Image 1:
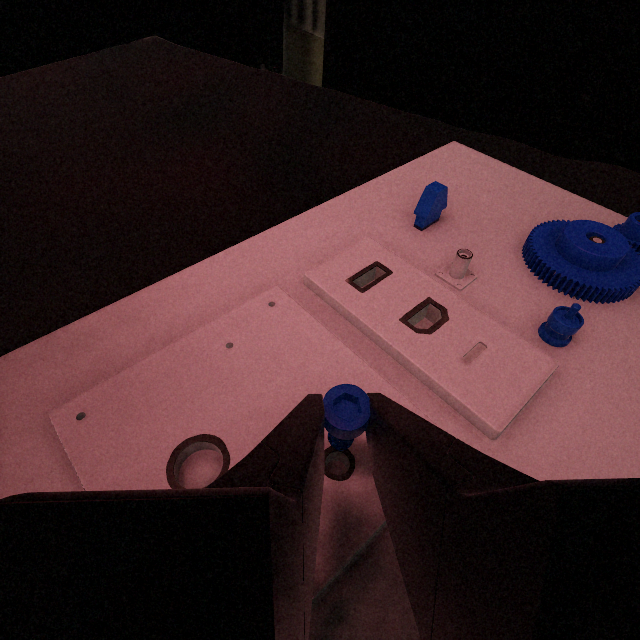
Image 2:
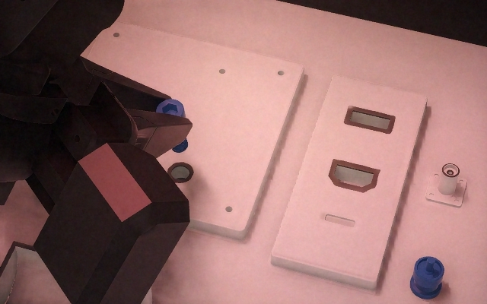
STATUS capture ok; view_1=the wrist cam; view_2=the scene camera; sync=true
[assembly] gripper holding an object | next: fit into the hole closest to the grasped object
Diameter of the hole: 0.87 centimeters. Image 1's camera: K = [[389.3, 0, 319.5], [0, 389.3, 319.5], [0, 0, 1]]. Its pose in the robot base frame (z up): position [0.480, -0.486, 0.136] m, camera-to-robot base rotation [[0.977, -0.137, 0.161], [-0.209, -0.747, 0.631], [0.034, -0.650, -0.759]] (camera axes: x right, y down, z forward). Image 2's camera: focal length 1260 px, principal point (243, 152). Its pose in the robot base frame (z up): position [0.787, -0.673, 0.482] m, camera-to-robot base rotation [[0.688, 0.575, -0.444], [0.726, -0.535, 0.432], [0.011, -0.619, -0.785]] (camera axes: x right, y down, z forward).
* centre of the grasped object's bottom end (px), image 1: (340, 437)
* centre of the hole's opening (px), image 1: (337, 462)
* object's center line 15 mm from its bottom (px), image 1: (343, 422)
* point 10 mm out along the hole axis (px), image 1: (339, 451)
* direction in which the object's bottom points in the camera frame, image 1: [-0.02, 0.54, 0.84]
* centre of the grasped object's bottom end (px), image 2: (179, 145)
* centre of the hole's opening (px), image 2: (180, 172)
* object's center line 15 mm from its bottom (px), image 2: (174, 127)
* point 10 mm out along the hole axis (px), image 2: (179, 159)
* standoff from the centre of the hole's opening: 19.9 mm
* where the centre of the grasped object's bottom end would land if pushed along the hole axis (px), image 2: (180, 171)
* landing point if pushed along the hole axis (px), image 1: (336, 460)

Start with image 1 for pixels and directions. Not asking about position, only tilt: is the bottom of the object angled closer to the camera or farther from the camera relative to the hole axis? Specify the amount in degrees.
8° farther

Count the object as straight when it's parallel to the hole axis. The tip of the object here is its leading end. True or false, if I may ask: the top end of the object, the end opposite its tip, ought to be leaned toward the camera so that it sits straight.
False

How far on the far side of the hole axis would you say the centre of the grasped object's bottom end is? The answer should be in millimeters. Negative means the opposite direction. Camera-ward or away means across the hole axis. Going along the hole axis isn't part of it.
+0.5

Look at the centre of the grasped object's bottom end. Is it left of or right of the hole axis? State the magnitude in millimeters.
0.5 mm left

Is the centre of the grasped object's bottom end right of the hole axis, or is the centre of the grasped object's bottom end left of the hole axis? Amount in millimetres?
0.5 mm left

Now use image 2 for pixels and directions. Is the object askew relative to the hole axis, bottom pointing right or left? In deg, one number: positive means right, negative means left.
+8

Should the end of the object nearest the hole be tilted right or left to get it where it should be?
left
